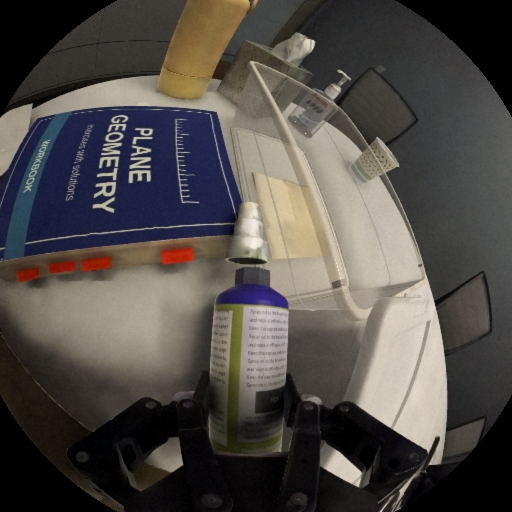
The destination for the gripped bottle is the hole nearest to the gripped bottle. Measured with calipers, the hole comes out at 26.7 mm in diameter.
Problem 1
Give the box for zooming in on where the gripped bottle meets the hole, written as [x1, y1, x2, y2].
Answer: [180, 240, 370, 430]
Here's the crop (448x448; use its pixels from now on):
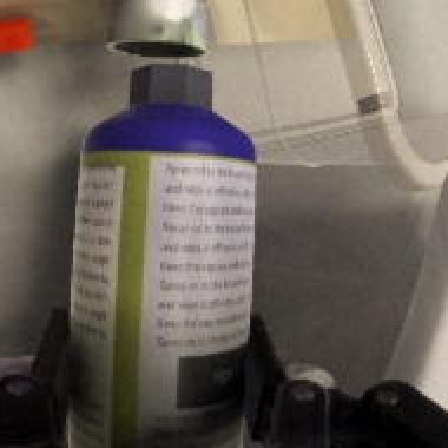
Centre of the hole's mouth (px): [155, 50]
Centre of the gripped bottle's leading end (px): [173, 76]
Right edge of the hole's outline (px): [199, 52]
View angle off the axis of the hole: 80°
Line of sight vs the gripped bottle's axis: 73°
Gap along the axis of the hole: 8.2 mm
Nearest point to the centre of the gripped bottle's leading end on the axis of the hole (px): [153, 76]
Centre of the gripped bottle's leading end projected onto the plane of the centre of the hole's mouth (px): [174, 49]
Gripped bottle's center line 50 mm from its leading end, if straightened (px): [162, 239]
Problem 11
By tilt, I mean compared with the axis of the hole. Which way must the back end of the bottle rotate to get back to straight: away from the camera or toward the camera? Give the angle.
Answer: Away from the camera, 10°
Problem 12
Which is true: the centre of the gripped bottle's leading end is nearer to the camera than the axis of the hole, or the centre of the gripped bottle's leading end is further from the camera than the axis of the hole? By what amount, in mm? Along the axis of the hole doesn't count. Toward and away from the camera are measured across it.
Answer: Hard to tell from this view: somewhere between 16.0 mm nearer and 2.0 mm further. A closer look or another angle would help.
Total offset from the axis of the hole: 6.5 mm
